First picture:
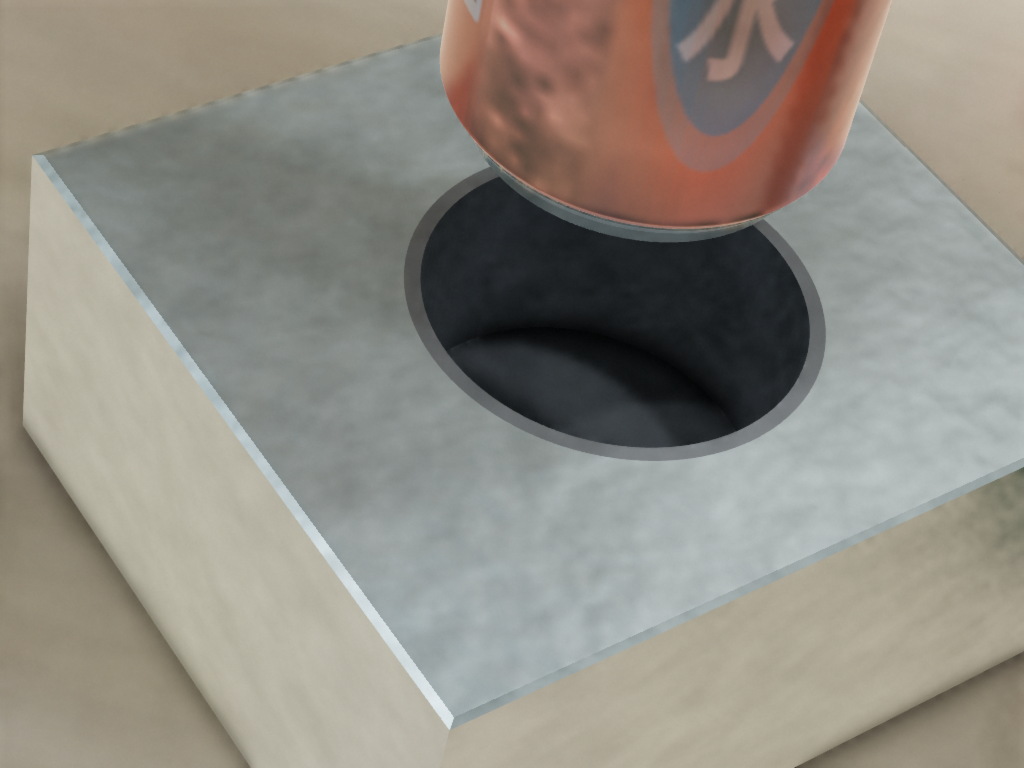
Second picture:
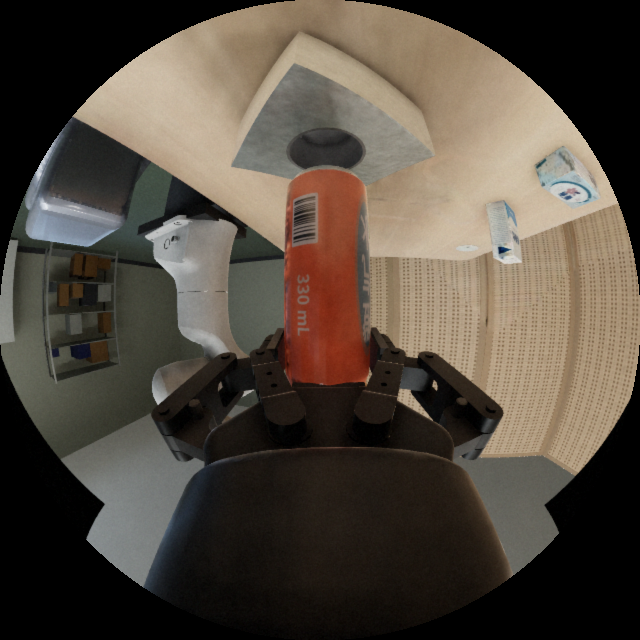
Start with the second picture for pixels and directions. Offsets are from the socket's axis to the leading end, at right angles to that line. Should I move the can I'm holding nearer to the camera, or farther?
I should move it farther.
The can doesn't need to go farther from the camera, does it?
Yes, it does.
